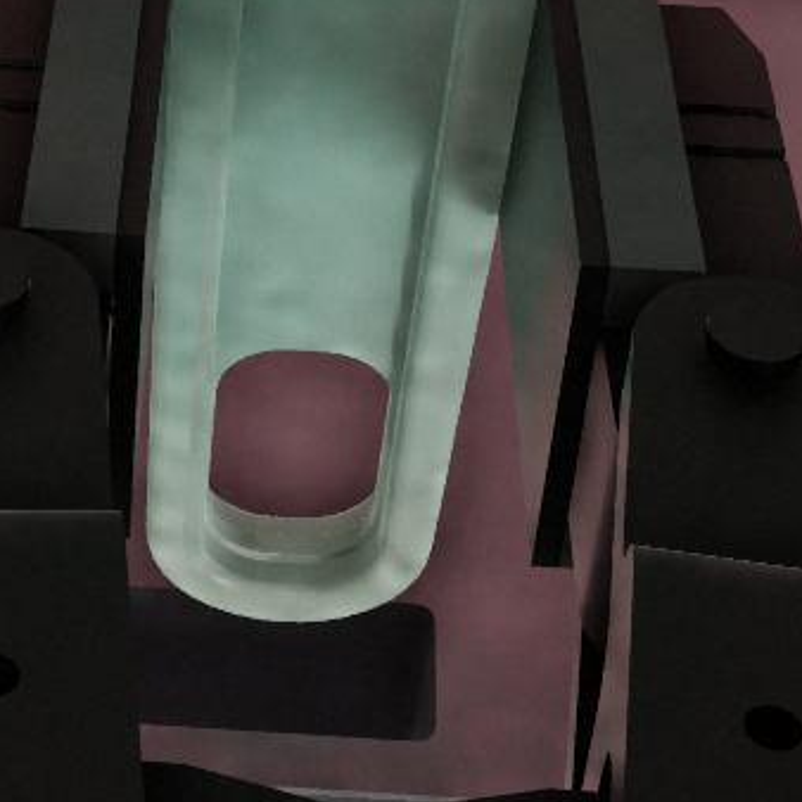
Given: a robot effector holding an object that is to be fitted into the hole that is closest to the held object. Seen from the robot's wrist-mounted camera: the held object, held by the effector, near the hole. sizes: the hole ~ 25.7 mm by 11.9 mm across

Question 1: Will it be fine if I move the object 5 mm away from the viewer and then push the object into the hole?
Not yet. That move goes the wrong way. Tilt the object's tail end 7 degrees toward the viewer, pivoting on its leading end. Shift the object 5 mm toward the viewer. Then slide it straight in.

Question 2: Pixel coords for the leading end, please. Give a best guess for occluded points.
(280, 586)

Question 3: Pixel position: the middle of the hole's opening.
(268, 662)

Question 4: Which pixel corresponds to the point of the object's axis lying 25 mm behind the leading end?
(305, 372)

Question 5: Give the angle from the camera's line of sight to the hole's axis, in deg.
29 degrees

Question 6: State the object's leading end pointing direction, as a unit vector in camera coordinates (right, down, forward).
[-0.04, 0.72, 0.70]

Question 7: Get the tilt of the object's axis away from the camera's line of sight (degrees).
37 degrees

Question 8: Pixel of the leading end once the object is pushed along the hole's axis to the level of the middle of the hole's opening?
(277, 609)

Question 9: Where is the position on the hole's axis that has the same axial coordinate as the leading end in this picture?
(271, 640)

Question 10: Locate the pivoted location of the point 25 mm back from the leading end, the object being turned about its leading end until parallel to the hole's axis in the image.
(303, 405)
